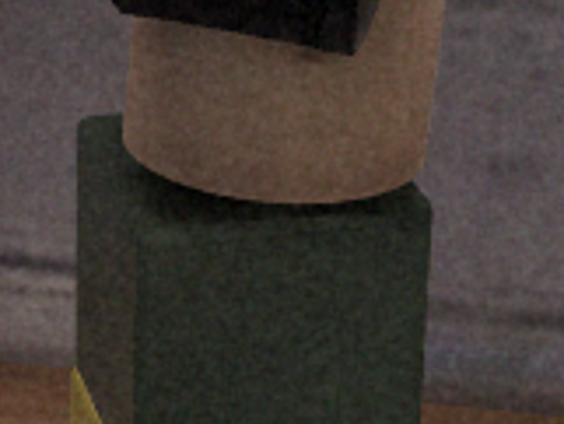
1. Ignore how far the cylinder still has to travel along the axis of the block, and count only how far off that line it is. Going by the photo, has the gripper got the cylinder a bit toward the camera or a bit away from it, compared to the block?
A bit toward the camera, 5 mm.
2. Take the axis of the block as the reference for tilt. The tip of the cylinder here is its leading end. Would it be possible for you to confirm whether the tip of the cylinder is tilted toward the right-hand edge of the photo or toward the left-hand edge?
It is tilted toward the left-hand edge.
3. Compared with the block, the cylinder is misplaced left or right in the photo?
Right
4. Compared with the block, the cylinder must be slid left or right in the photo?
Left
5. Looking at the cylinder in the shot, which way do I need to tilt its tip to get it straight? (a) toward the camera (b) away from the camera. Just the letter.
b
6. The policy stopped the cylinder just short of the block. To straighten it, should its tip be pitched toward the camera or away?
Its tip should be pitched away from the camera.
